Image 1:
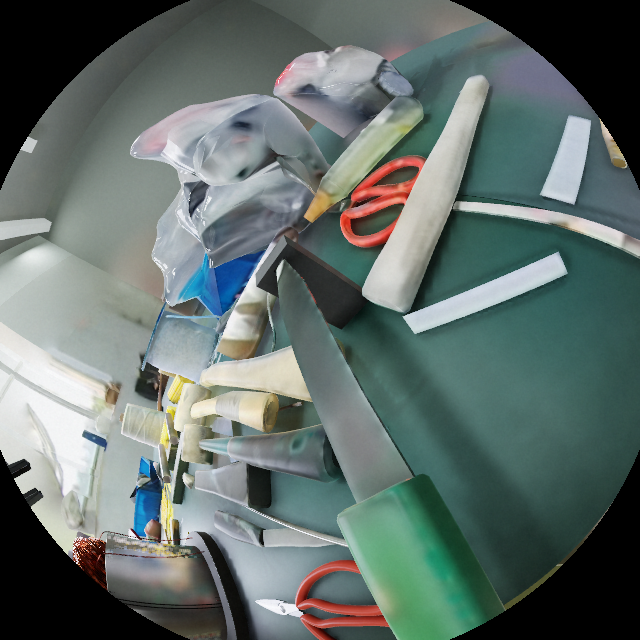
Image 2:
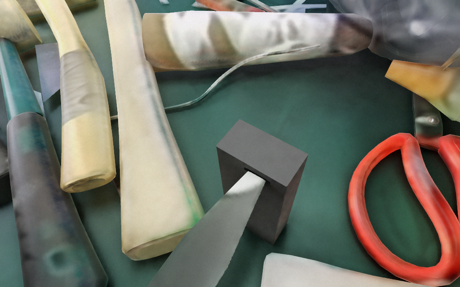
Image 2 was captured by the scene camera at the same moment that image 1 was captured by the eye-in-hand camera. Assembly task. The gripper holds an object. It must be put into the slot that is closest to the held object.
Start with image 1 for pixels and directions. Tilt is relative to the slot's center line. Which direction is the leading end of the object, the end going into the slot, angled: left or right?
left

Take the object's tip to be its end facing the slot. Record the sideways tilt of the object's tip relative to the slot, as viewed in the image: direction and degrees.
Left, 5°

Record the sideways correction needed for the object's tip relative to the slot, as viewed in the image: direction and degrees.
Right, 5°
